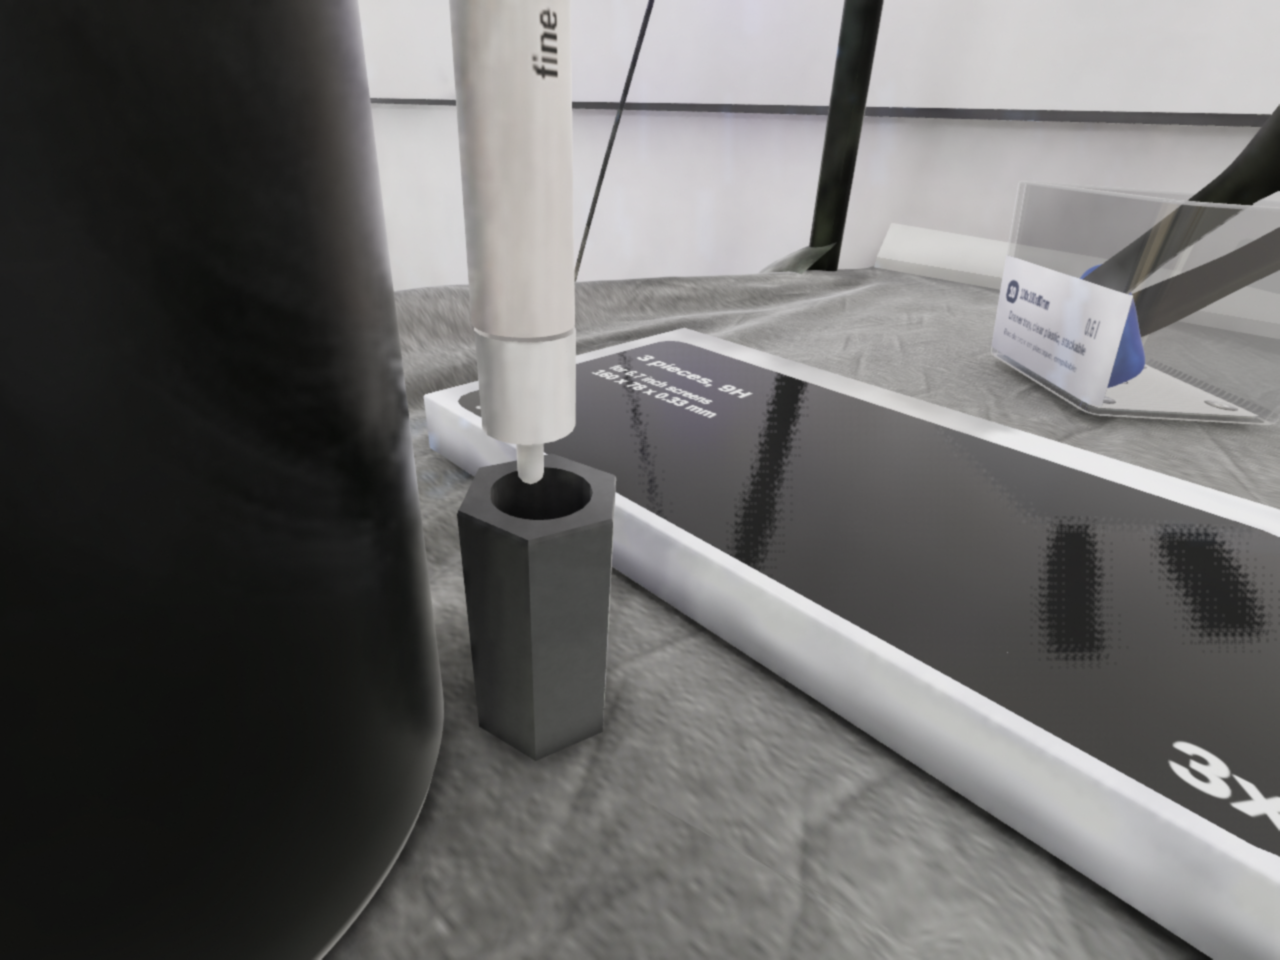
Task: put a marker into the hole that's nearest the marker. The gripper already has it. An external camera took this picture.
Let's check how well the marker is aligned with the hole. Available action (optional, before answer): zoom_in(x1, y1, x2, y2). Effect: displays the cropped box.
zoom_in(280, 150, 800, 670)
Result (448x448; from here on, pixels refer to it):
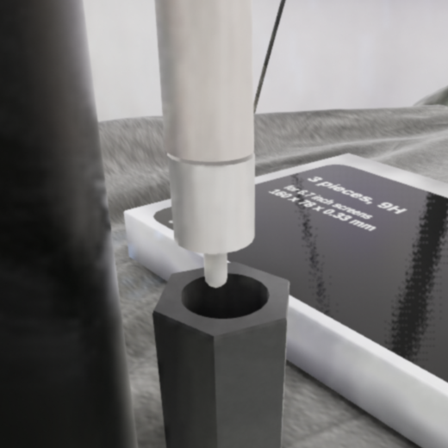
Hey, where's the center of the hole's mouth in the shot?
[225, 294]
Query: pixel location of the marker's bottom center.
[216, 286]
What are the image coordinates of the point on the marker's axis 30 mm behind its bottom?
[208, 86]
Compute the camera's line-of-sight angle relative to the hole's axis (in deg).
58.8 deg
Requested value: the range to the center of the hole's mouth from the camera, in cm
8.7 cm
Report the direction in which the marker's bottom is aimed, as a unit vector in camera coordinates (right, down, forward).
[-0.06, 0.86, 0.51]
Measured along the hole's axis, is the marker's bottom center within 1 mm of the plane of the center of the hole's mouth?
No
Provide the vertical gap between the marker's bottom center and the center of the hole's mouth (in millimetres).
3.0 mm
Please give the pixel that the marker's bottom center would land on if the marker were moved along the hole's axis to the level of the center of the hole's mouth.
[217, 302]
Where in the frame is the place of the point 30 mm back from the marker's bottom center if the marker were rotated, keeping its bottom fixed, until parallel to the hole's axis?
[210, 86]
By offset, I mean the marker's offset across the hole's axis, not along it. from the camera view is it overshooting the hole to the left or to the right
to the left
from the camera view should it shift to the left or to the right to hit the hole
to the right
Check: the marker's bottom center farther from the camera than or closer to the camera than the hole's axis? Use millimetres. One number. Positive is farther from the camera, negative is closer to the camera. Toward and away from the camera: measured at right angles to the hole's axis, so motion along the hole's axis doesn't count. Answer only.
-2.4
